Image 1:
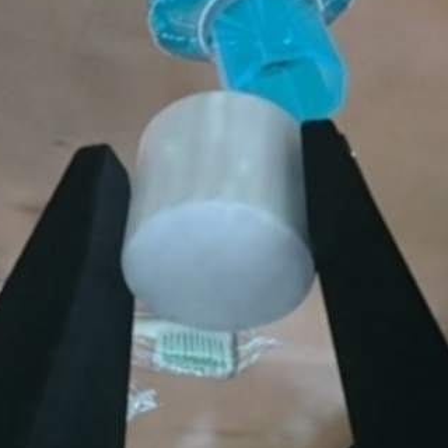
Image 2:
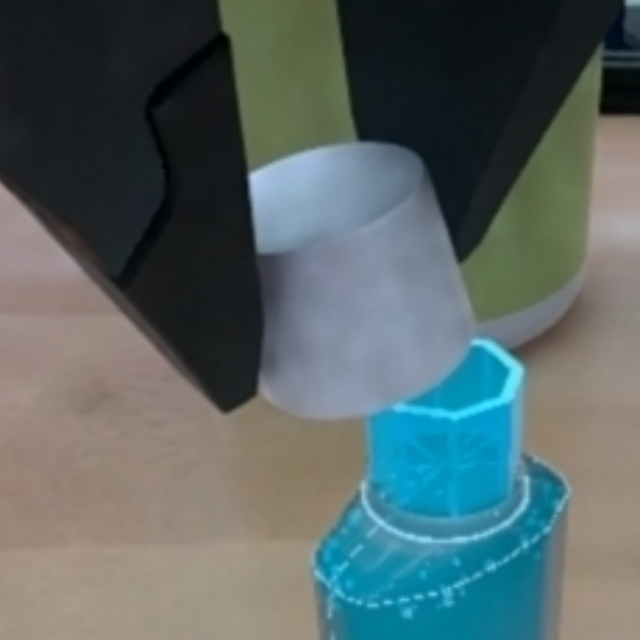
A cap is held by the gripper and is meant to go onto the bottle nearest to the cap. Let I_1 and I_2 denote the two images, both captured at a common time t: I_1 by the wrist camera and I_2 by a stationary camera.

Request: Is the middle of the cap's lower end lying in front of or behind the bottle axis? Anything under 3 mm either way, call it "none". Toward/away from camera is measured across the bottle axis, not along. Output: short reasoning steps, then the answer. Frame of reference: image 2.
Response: Image 2: leading end at x=368, y=351, bottle at x=445, y=373
Image 1: leading end at x=225, y=157, bottle at x=287, y=96
Let g be the gap along the axis, d the offset away from image 2's camera, and s the offset to the right in image 2
s ≈ -8.2 mm
In image 2 it looks 2.4 mm out along the axis: 0.84 g + 0.54 d + 0.02 s = 2.4
In image 1 it looks 4.9 mm out along the axis: 0.73 g - 0.5 d + 0.46 s = 4.9
Solving: g = 7.3 mm, d = -6.6 mm
Final answer: In front

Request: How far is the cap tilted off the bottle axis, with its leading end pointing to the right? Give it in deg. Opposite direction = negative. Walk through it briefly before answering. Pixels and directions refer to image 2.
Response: Leading end at x=368, y=351
10 mm back along its center line: x=338, y=268
If it were straight, that would be at x=363, y=264
The difference has a component of 24.7 px to the left
At about 10.32 px/mm, that's 24.7 / 10.32 = 2.4 mm
Its rear end leans asin(2.4 / 10) = 14° that way, so its leading end points to the right
Final answer: +14
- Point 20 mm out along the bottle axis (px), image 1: x=328, y=213
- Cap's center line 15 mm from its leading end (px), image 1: x=219, y=250
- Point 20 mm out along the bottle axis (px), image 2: x=443, y=209
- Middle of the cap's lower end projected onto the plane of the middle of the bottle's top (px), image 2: x=371, y=409
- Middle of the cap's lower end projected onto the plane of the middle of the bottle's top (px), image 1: x=216, y=117

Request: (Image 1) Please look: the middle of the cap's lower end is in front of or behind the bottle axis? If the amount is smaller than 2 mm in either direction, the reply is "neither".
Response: neither
